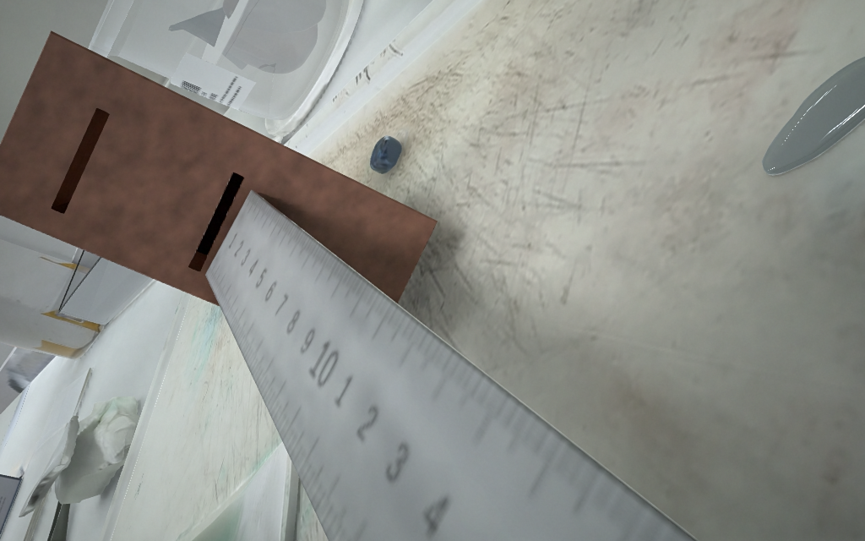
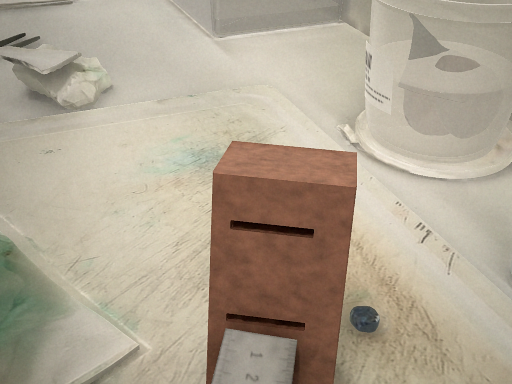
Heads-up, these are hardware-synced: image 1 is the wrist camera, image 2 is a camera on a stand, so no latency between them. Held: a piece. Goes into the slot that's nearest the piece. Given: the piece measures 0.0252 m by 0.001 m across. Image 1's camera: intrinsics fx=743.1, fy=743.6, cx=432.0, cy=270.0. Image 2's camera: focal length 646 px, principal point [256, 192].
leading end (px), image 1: [229, 233]
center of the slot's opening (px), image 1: [216, 222]
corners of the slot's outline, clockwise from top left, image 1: [232, 171], [244, 177], [200, 272], [187, 267]
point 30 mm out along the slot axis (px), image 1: [209, 236]
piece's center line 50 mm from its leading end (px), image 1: [264, 278]
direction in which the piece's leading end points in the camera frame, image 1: [-0.38, -0.23, 0.90]
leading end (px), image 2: [261, 334]
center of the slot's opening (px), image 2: [265, 322]
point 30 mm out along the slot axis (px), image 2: [252, 375]
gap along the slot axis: 2 mm
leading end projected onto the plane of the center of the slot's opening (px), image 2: [261, 332]
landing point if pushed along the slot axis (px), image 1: [230, 232]
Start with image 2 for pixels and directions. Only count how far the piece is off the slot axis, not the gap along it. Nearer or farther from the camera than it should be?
farther
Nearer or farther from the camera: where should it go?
nearer
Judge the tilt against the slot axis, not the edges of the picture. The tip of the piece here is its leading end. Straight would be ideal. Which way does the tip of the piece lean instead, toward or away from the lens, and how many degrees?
Toward the lens, 10°
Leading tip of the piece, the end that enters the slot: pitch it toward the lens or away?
Away
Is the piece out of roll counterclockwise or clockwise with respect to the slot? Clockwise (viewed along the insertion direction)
clockwise
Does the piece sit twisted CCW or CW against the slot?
It sits twisted 3° CW.
